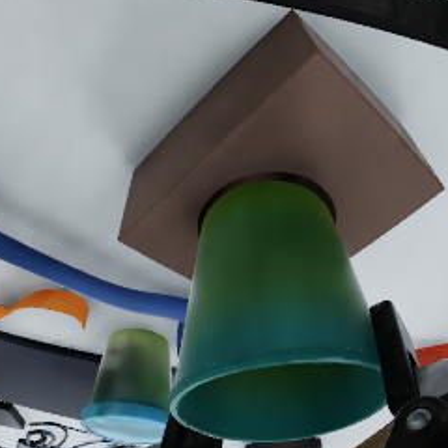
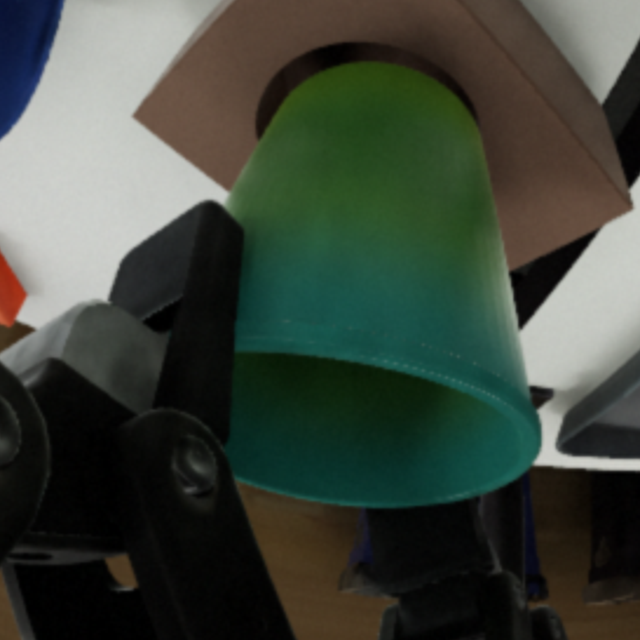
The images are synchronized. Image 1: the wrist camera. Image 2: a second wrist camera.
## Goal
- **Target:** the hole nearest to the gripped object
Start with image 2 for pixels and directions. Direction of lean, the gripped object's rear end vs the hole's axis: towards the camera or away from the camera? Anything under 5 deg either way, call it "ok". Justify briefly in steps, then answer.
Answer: If it were straight, the gripped object would be seen about 40° from end-on
It's seen about 39° from end-on
Its rear end leans 40 - 39 = 1° towards the camera, so its leading end points away from the camera
Answer: ok
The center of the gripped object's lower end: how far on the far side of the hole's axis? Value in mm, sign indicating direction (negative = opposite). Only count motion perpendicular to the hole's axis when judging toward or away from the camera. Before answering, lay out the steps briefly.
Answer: Image 2: leading end at (376, 150), hole at (366, 143)
Image 1: leading end at (266, 228), hole at (267, 228)
Let g be the gap along the axis, d the offset away from image 2's camera, and s the offset to the right in image 2
s ≈ 2.7 mm
In image 2 it looks 1.1 mm out along the axis: 0.64 g + 0.77 d - 0.01 s = 1.1
In image 1 it looks -0.4 mm across the axis (right is positive): 0.97 d + 0.24 s = -0.4
Solving: g = 3.1 mm, d = -1.1 mm
Answer: -1.1
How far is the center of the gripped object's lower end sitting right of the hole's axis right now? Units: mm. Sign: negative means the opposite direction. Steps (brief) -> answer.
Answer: Leading end at (376, 150), hole at (366, 143)
Gap along the axis ≈ 3.2 mm
Pushed straight in, it lands at (377, 142)
Its miss has a component of 10.5 px right
Scale that way ≈ 3.96 px/mm
Offset = 10.5 / 3.96 = 2.7 mm
Answer: 2.7
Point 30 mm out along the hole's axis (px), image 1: (276, 285)
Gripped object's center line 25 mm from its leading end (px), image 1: (272, 276)
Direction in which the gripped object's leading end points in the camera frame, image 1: [-0.04, -0.58, 0.81]
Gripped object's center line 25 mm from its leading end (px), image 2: (364, 222)
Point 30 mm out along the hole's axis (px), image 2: (349, 231)
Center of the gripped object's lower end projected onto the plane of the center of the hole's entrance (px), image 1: (266, 223)
